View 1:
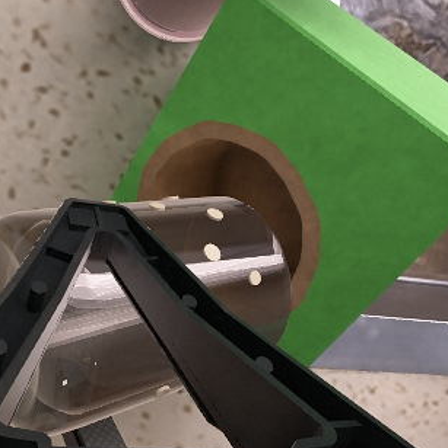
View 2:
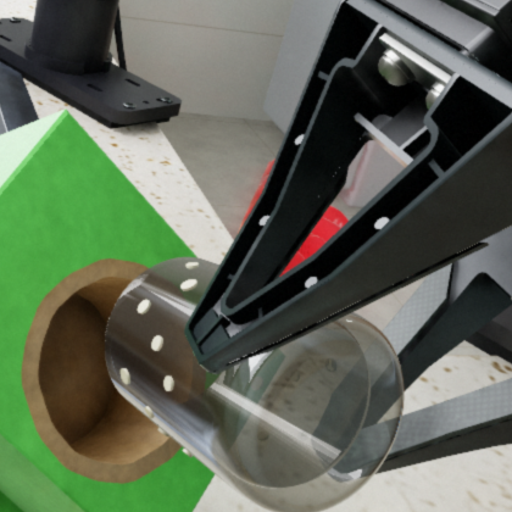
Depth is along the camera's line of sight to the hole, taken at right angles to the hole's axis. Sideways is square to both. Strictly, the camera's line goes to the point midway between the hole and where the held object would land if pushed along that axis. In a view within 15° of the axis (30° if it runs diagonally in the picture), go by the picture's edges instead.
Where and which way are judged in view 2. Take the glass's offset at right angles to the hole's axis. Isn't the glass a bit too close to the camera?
No

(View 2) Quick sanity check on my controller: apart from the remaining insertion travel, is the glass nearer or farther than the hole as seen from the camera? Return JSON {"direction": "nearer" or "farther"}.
{"direction": "farther"}

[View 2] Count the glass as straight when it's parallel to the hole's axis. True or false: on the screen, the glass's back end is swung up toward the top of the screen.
False

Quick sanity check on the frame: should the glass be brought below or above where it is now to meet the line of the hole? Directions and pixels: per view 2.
Below

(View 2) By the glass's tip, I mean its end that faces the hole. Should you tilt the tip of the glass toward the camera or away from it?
toward
